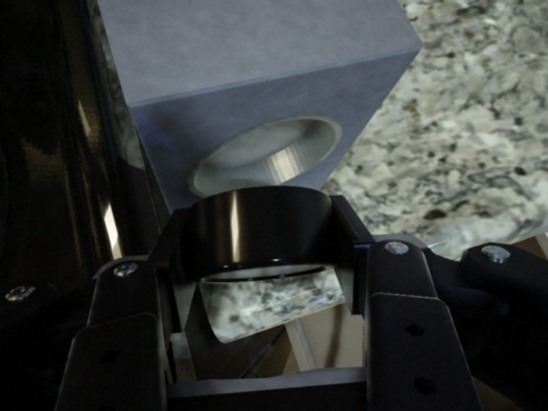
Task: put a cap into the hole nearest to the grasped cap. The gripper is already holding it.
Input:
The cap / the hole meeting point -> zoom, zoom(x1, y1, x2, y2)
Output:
zoom(100, 50, 400, 350)
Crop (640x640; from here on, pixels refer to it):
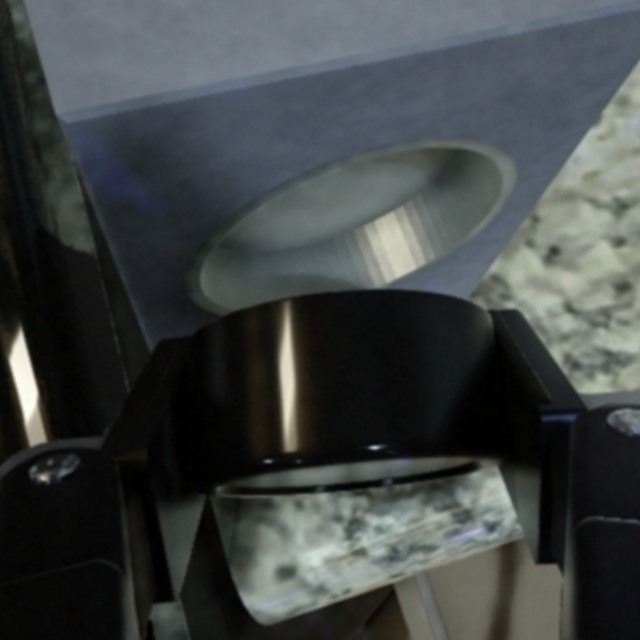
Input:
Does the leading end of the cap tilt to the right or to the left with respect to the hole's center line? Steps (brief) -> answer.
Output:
Leading end at (341, 339)
20 mm back along its center line: (353, 471)
If it were straight, that would be at (387, 463)
The difference has a component of 34.6 px to the left
At about 6.88 px/mm, that's 34.6 / 6.88 = 5.0 mm
Its tail end leans asin(5.0 / 20) = 14° that way, so its leading end points to the right
Answer: Right
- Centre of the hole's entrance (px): (355, 241)
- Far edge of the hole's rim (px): (369, 290)
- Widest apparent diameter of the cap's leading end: 305 px
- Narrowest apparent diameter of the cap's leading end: 84 px
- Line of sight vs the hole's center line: 67°
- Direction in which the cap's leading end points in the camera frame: [-0.10, -0.95, 0.28]
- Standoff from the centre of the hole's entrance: 14.4 mm
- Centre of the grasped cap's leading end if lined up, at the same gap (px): (387, 323)
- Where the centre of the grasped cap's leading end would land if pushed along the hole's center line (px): (311, 257)
